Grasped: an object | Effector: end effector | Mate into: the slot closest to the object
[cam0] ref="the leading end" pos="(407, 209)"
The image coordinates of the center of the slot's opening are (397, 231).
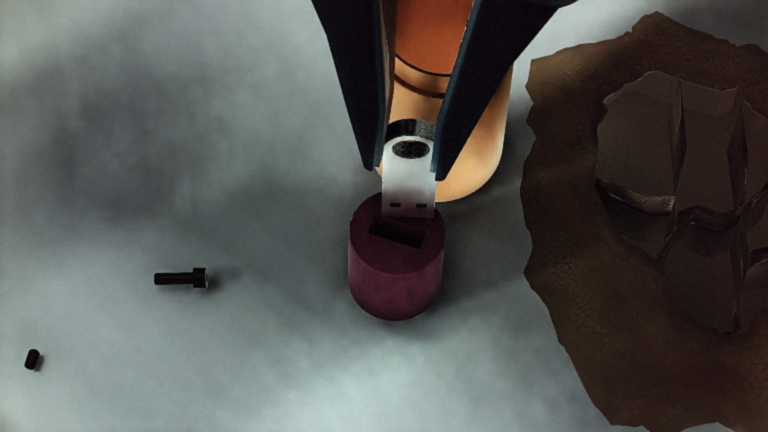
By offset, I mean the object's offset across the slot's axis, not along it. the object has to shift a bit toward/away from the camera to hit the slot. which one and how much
toward, 5 mm
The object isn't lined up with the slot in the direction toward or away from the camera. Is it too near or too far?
Too far
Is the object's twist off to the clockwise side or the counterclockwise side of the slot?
counterclockwise
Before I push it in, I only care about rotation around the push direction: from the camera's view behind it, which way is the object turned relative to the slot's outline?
Counterclockwise
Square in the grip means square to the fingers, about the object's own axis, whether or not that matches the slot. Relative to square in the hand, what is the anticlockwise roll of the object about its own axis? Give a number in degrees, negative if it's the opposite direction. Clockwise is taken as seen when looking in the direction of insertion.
9
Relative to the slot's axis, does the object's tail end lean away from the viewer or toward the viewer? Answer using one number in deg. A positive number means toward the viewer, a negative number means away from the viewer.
-1
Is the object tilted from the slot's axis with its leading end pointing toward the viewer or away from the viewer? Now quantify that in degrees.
1° toward
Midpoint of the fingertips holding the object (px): (405, 169)
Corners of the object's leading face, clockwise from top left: (381, 199), (434, 201), (433, 218), (381, 217)
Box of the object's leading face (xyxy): [381, 199, 434, 218]
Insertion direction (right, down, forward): [-0.02, 0.44, 0.90]
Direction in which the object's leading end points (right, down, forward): [-0.01, 0.46, 0.89]
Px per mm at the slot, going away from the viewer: 3.9
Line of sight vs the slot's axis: 26°
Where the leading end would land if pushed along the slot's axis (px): (407, 212)
